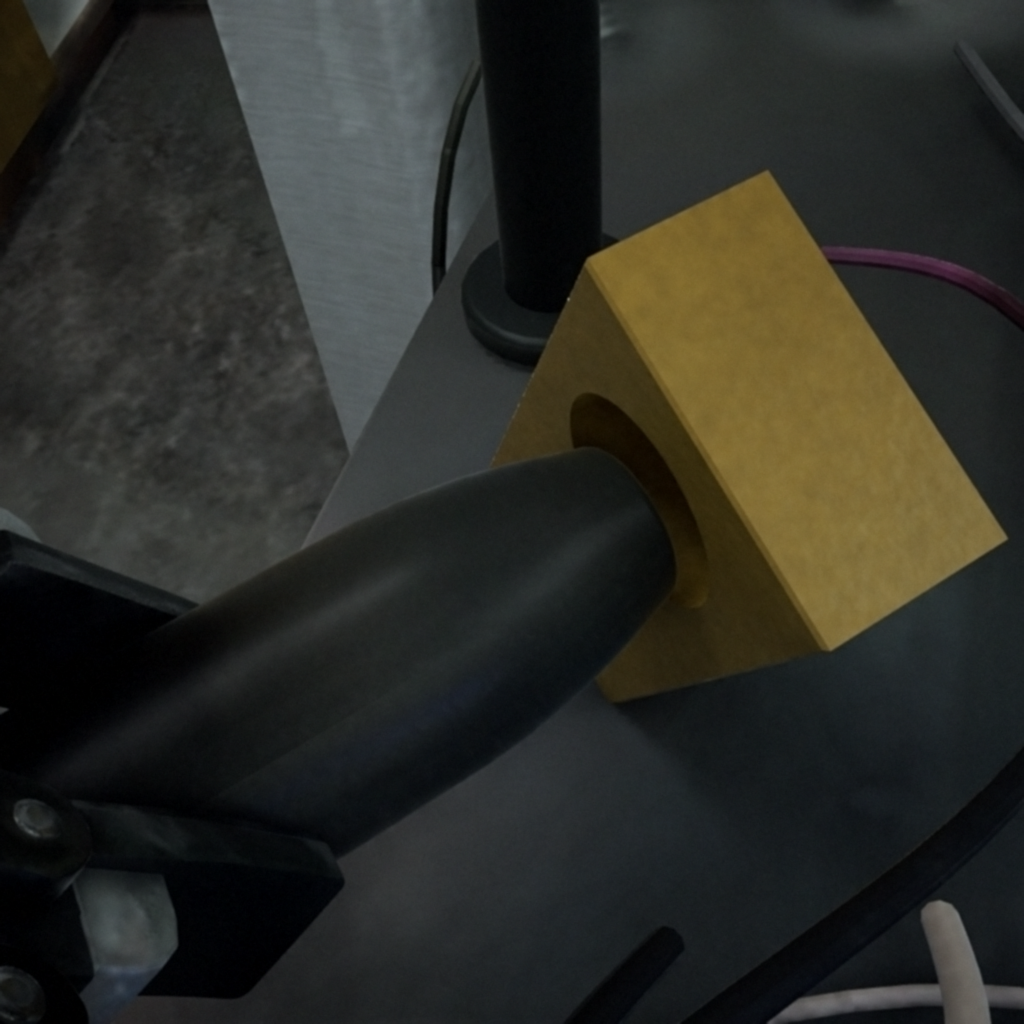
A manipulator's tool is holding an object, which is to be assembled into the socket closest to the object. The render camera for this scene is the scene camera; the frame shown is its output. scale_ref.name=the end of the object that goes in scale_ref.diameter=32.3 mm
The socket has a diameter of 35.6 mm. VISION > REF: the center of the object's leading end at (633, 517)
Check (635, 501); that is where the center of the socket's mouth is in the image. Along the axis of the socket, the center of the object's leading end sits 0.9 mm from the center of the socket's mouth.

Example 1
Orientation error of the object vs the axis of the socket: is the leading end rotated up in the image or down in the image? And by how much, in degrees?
1° up
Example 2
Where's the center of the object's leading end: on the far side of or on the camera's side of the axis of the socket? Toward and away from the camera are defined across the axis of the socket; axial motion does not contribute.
Far side
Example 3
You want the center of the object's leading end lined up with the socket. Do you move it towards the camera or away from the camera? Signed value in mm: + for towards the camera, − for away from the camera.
+2
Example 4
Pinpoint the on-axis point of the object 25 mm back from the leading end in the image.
(490, 601)
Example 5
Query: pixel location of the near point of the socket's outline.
(675, 478)
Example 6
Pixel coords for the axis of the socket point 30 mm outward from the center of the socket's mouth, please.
(459, 600)
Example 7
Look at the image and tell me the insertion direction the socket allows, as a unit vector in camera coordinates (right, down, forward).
[0.85, -0.46, 0.24]
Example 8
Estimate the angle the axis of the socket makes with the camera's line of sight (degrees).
70
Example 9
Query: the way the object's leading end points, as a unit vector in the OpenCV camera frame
[0.84, -0.48, 0.24]
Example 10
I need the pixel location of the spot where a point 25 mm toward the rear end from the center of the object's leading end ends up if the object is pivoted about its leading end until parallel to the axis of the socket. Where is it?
(488, 598)
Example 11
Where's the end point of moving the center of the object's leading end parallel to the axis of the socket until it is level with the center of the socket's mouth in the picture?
(637, 514)
